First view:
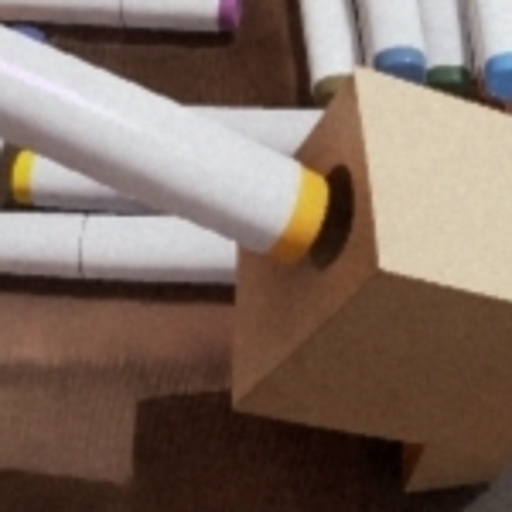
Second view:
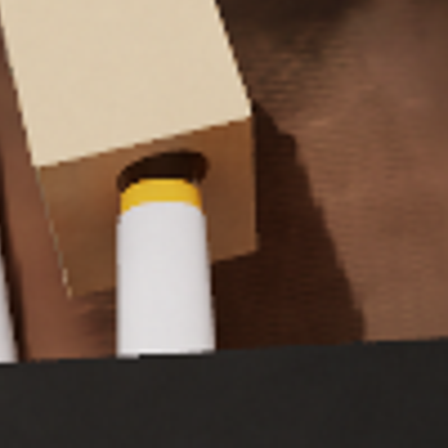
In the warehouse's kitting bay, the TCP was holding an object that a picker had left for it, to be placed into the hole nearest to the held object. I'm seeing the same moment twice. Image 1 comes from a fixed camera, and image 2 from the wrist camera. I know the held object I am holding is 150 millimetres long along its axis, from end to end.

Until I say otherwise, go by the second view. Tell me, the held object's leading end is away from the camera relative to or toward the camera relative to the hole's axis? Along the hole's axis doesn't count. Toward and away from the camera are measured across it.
away
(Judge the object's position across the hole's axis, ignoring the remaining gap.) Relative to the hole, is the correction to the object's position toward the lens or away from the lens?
Toward the lens
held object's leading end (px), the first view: (309, 221)
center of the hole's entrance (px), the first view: (330, 217)
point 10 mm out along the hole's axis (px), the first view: (274, 202)
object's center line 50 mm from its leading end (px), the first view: (25, 92)
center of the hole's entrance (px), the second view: (163, 175)
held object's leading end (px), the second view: (160, 196)
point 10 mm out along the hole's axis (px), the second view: (176, 221)
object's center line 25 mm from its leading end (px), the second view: (165, 320)
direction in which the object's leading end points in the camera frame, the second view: [-0.09, -0.79, 0.60]
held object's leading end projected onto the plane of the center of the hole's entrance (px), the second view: (158, 187)
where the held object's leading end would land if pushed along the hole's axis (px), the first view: (319, 224)
